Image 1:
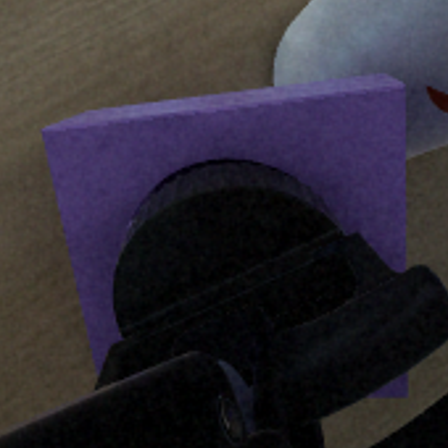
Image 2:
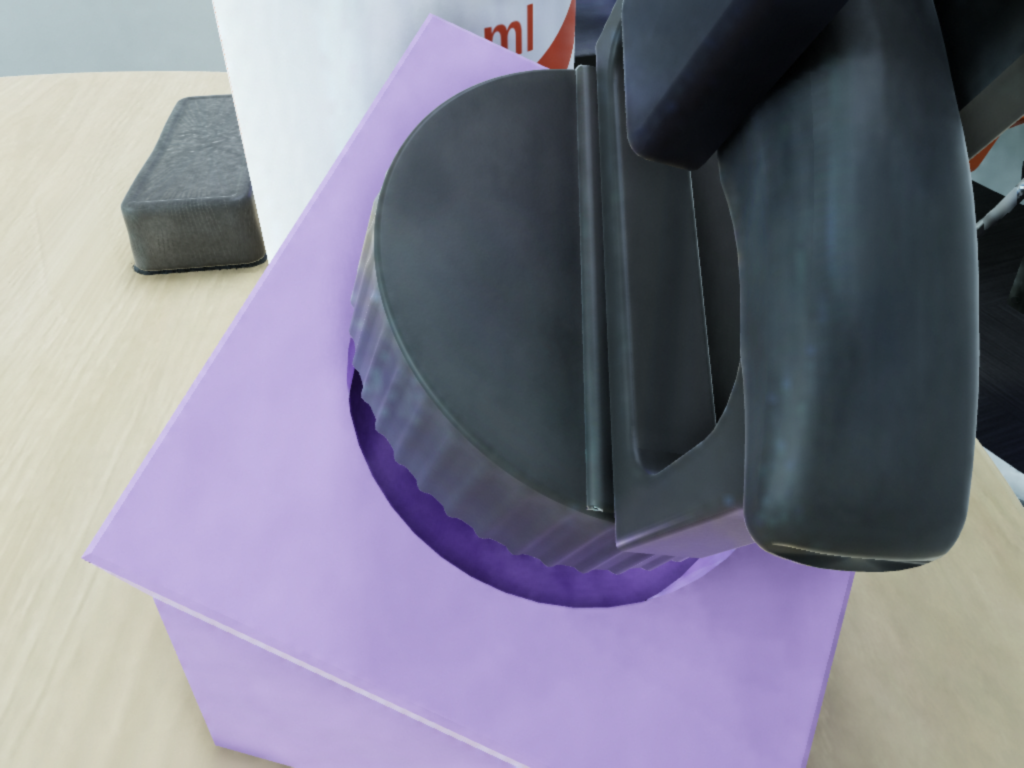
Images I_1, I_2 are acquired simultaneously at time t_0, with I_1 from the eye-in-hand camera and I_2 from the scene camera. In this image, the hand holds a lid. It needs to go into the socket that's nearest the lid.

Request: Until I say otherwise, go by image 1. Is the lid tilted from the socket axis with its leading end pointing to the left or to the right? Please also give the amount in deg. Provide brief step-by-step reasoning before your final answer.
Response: Leading end at (233, 268)
20 mm back along its center line: (235, 303)
If it were straight, that would be at (224, 298)
The difference has a component of 11.8 px to the right
At about 3.7 px/mm, that's 11.8 / 3.7 = 3.2 mm
Its rear end leans asin(3.2 / 20) = 9° that way, so its leading end points to the left
Answer: Left, 9°

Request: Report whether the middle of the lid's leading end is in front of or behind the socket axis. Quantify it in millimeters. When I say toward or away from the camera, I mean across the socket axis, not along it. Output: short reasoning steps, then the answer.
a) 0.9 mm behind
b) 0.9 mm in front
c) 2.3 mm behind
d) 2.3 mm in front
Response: Image 1: leading end at (233, 268), socket at (230, 266)
Image 2: leading end at (580, 345), socket at (577, 374)
Let g be the gap along the axis, d the offset away from image 1's camera, and s the offset to the right in image 1
s ≈ 1.0 mm
In image 1 it looks 0.3 mm out along the axis: 0.41 g + 0.91 d - 0.01 s = 0.3
In image 2 it looks 3.8 mm out along the axis: 0.43 g - 0.19 d + 0.88 s = 3.8
Solving: g = 5.8 mm, d = -2.3 mm
Answer: d

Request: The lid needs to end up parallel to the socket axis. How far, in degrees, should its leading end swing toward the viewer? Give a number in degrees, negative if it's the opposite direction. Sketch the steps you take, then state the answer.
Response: Leading end at (233, 268)
20 mm back along its center line: (235, 303)
If it were straight, that would be at (224, 298)
The difference has a component of 2.4 px away from the viewer
At about 3.25 px/mm, that's 2.4 / 3.25 = 0.7 mm
Its rear end leans asin(0.7 / 20) = 2° that way, so its leading end points toward the viewer
Answer: -2
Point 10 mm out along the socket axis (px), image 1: (226, 280)
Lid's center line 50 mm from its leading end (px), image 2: (768, 110)
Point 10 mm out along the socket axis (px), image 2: (594, 349)
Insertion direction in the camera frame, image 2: [-0.17, 0.35, 0.92]
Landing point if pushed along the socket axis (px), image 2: (571, 360)
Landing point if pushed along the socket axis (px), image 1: (235, 261)

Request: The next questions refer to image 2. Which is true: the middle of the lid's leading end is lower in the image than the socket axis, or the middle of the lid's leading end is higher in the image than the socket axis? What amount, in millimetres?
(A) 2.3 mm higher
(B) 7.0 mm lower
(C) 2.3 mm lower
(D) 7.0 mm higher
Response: A

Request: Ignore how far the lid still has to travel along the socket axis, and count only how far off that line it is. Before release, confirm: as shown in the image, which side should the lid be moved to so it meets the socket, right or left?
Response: Right
